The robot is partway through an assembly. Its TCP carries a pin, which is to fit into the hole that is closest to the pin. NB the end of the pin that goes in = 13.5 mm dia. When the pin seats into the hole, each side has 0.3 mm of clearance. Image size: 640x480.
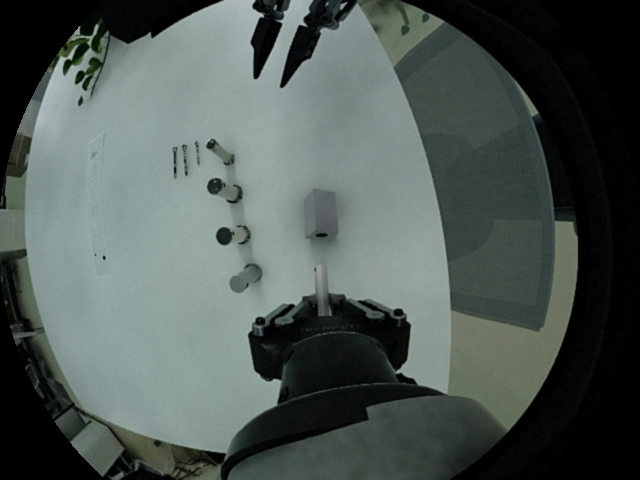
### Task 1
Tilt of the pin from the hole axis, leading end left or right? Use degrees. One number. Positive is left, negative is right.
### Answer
0.7
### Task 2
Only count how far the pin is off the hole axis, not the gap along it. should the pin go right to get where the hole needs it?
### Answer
yes
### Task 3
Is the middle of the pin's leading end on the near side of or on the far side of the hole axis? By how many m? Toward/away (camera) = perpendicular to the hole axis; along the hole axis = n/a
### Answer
Unclear from this view: somewhere between 0.0070 m to the near side and 0.0080 m to the far side. A closer look or another angle would help.
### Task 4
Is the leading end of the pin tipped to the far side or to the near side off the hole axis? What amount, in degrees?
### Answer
Far side, 10.9°
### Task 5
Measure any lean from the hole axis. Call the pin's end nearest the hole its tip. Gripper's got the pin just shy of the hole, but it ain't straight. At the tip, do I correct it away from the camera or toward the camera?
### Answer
Toward
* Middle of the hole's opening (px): [321, 235]
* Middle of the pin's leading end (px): [320, 266]
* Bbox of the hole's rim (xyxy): [315, 233, 328, 237]
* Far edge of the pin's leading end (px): [320, 268]
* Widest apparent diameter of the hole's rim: 13 px
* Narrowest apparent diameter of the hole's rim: 4 px
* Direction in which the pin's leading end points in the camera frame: [-0.05, -0.88, 0.47]
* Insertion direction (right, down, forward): [-0.04, -0.95, 0.30]
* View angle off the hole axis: 71.5°
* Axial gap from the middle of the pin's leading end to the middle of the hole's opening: 0.0342 m
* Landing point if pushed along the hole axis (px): [319, 236]
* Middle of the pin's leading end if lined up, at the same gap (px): [323, 265]
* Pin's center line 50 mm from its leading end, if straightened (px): [322, 313]
